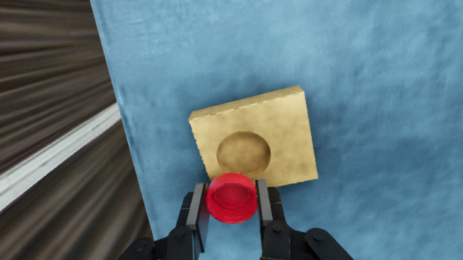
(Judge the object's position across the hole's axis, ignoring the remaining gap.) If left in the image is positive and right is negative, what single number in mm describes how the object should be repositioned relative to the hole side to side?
-7 mm
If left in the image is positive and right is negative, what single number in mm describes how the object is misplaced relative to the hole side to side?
+7 mm
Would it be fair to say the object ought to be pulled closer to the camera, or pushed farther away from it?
pulled
